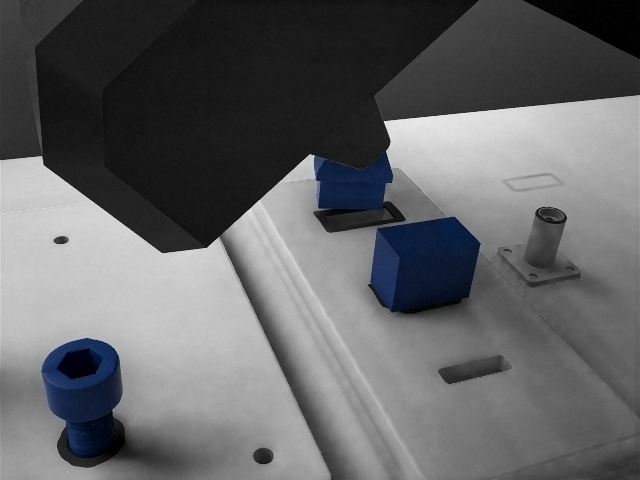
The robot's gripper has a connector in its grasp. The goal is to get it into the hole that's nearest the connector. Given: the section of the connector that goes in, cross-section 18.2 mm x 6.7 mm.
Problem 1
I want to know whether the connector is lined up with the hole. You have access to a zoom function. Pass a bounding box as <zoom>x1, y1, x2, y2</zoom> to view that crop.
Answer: <zoom>290, 130, 450, 290</zoom>
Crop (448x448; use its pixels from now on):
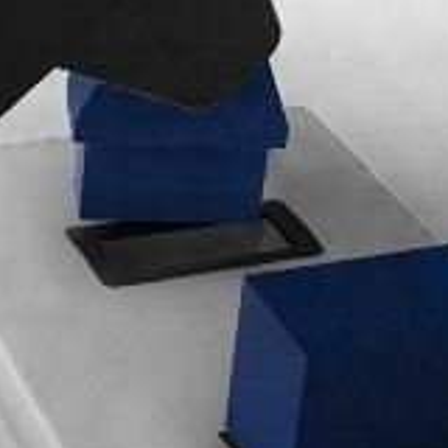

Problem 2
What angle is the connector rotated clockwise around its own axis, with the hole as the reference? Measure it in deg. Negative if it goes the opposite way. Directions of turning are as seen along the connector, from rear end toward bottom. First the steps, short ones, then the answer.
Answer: Across its bottom, its midline runs from x=76, y=202 to x=253, y=207
Matched to the hole, that would run from x=81, y=215 to x=246, y=195
So it's rolled about 16° clockwise
So: 16

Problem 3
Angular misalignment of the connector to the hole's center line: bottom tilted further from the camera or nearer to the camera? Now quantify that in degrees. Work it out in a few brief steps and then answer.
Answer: If it were straight, the connector would be seen about 60° from end-on
It's seen about 61° from end-on
Its rear end leans 61 - 60 = 1° further from the camera, so its bottom points nearer to the camera
So: nearer, 1 deg

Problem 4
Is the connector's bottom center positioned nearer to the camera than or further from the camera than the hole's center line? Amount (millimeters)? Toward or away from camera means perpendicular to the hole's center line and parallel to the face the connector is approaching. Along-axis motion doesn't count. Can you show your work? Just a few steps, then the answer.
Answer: Bottom at x=165, y=205, hole at x=196, y=241
Gap along the axis ≈ 2.7 mm
Pushed straight in, it lands at x=163, y=227
Its miss has a component of 10.4 px further from the camera
Scale that way ≈ 5.05 px/mm
Offset = 10.4 / 5.05 = 2.1 mm
So: further, 2.1 mm

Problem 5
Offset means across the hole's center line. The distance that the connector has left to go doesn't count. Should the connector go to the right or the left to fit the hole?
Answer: It should go to the right.

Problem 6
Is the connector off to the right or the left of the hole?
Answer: It's off to the left.

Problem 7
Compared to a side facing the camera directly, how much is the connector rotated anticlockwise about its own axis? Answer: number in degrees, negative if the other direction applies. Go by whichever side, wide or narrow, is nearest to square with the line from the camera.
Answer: 10

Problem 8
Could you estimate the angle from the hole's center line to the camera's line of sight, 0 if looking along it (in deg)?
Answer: 59 deg

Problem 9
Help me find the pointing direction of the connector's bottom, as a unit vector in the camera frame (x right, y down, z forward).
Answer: [-0.08, 0.84, 0.54]

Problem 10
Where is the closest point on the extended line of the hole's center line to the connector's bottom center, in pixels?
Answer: x=199, y=218

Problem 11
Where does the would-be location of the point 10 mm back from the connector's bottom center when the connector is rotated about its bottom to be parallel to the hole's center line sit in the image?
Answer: x=173, y=118
